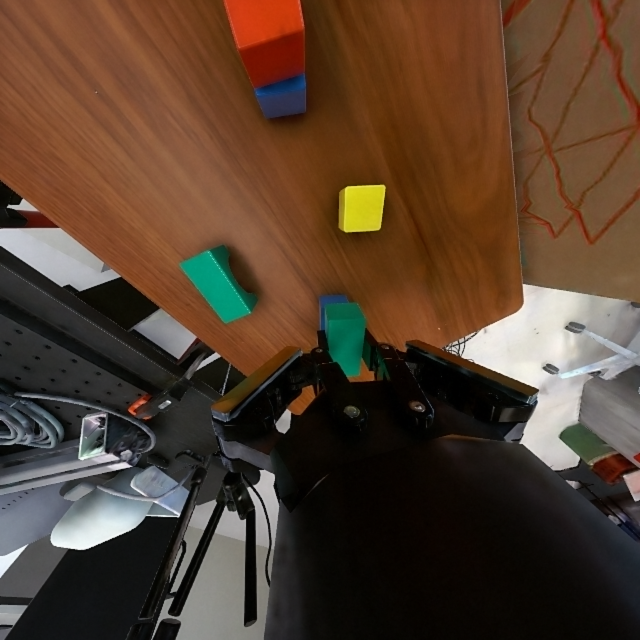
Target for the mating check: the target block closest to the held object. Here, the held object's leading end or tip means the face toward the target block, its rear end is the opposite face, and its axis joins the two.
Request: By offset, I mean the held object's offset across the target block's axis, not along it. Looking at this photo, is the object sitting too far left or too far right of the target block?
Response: It's sitting too far right.

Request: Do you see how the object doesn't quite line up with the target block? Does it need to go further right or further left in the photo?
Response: It needs to go further left.

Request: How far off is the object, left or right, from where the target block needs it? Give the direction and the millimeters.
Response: 4.9 mm right

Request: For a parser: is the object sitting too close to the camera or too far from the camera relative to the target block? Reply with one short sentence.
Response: It is too close to the camera.

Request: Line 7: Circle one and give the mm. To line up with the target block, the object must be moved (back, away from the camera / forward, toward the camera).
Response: Back, away from the camera, 8.0 mm

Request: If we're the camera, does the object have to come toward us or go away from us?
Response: away from us
